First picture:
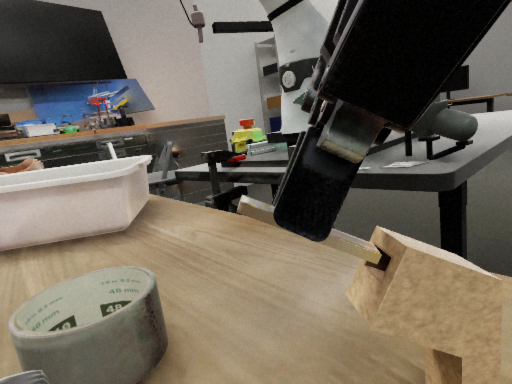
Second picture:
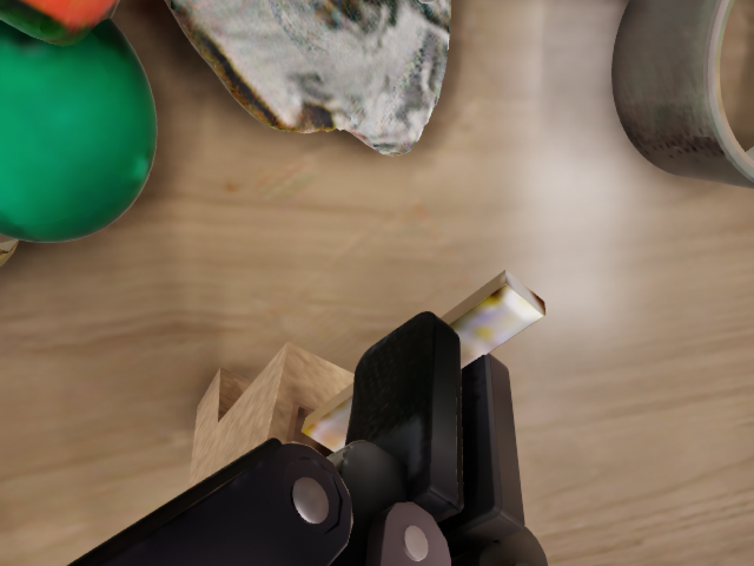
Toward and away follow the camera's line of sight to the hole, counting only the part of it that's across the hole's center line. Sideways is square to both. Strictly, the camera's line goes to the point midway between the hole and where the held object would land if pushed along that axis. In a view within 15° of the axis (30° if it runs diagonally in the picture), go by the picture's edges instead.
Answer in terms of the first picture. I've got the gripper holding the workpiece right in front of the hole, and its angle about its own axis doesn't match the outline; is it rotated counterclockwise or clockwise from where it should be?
It's rotated 8.6° clockwise from where it should be.
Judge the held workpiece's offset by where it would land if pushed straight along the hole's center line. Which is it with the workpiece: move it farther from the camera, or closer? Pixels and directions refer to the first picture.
Move it farther from the camera, 3.7 mm.
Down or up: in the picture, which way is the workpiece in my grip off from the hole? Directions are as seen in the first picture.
up
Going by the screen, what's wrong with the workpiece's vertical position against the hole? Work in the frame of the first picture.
It's high
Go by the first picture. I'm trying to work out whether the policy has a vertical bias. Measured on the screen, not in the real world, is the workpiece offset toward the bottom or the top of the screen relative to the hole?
Top
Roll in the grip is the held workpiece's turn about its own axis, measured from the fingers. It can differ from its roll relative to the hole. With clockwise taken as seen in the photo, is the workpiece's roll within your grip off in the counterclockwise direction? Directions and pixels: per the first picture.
No
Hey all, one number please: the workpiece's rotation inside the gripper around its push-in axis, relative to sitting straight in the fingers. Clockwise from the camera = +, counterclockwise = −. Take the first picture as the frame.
7.6°
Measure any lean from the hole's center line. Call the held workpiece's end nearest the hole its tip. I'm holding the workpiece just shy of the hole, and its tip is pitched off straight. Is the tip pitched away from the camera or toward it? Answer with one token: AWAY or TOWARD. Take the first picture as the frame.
TOWARD
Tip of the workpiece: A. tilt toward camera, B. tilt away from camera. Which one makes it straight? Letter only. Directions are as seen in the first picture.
B
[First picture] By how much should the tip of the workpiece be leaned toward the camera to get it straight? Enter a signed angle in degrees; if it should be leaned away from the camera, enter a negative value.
-6.7°
